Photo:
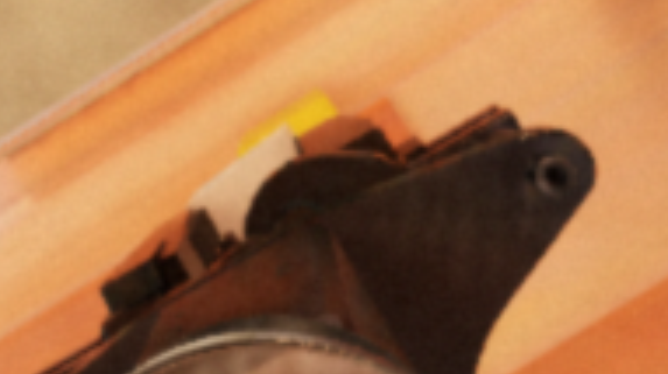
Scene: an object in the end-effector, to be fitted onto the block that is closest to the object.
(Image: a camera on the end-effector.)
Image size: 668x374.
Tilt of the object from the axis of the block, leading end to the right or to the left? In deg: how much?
Unclear from this view: somewhere between 15° left and 21° right. I'd look again from closer, or from another side.

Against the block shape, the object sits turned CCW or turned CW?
CCW

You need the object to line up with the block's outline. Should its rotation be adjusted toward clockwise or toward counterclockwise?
It should be adjusted toward clockwise.

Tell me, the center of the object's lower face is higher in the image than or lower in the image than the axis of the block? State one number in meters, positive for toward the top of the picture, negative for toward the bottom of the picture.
-0.0050

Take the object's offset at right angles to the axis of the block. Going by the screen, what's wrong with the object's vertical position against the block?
It's low

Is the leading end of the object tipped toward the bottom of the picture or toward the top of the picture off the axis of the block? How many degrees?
Can't tell exactly from this view: somewhere between 4° up and 32° down. I'd look again from closer, or from another side.

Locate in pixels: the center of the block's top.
[309, 169]

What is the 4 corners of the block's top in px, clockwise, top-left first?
[234, 151], [325, 94], [385, 187], [293, 245]

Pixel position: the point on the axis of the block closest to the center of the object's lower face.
[313, 184]

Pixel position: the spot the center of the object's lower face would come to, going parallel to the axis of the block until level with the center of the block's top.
[275, 187]
